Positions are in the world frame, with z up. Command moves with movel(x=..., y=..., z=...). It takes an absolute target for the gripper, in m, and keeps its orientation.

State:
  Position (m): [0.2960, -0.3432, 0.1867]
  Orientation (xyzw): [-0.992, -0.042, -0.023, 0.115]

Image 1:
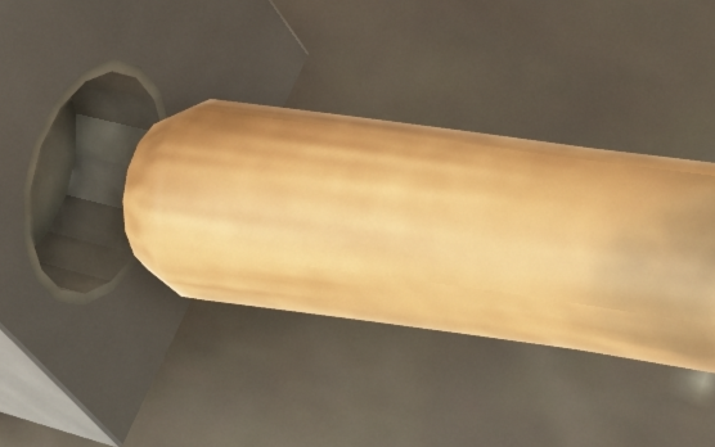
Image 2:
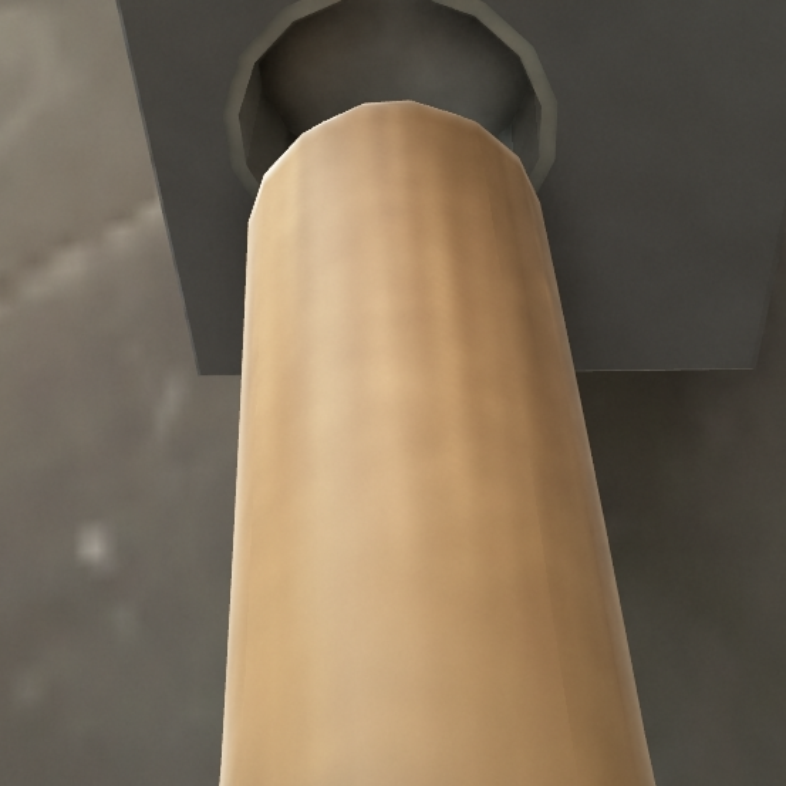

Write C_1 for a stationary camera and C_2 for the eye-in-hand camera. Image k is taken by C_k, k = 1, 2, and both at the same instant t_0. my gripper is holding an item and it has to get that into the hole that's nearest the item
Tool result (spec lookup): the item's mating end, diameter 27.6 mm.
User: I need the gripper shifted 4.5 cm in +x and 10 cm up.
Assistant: movel(x=0.3410, y=-0.3432, z=0.2867)
